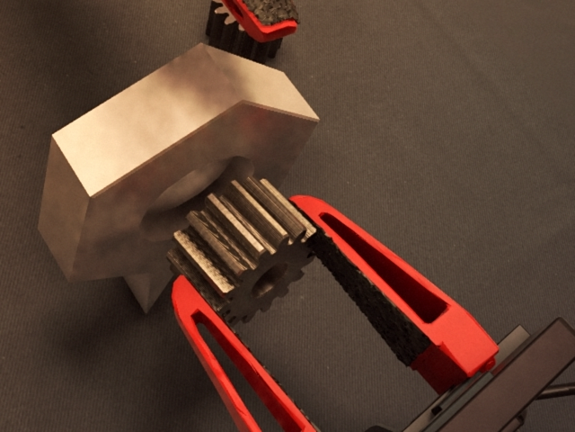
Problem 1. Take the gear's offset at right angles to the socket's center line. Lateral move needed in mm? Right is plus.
-1.2 mm
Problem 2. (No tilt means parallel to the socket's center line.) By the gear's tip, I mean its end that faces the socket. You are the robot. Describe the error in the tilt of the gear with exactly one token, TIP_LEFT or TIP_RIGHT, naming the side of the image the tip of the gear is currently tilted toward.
TIP_LEFT
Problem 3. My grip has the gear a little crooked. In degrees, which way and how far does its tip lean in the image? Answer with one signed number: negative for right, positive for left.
8°
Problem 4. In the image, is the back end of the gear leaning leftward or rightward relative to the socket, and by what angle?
Rightward, 8°
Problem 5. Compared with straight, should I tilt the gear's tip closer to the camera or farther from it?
Closer to the camera.
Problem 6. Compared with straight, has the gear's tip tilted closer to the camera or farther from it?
Farther from the camera.
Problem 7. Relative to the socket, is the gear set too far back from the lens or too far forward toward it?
Too far forward toward the lens, 3.4 mm.
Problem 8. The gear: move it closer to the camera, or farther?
Farther
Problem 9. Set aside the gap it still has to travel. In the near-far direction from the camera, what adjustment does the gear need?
Move it farther from the camera.
